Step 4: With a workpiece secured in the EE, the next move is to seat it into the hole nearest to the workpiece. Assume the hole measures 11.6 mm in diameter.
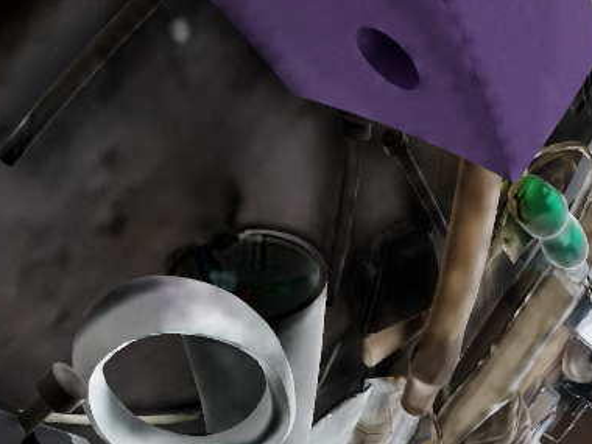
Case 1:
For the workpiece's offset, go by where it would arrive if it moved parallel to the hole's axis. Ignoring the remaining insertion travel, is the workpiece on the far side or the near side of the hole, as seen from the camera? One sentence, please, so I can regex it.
It is on the far side.
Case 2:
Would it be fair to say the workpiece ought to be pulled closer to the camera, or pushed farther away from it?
pulled
